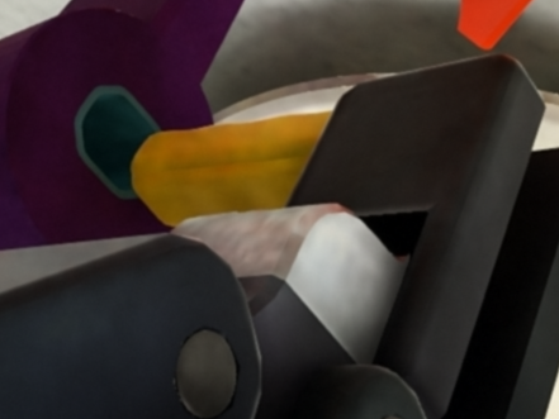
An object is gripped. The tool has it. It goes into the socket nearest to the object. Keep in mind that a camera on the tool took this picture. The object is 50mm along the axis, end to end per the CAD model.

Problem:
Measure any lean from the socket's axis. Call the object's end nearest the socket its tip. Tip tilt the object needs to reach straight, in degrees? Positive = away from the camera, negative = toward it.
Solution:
-3.2°
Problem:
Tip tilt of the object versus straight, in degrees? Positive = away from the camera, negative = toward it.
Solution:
+3.2°
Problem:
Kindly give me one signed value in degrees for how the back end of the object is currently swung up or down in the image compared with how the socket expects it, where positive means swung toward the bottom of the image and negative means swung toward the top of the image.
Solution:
+4.9°
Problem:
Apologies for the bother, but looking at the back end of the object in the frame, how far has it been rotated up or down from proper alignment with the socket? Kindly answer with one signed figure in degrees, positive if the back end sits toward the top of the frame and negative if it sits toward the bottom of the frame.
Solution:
-4.9°
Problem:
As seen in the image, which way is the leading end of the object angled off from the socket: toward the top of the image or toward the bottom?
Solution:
top
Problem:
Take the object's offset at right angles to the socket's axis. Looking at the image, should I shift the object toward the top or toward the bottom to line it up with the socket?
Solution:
Shift it toward the top of the image.
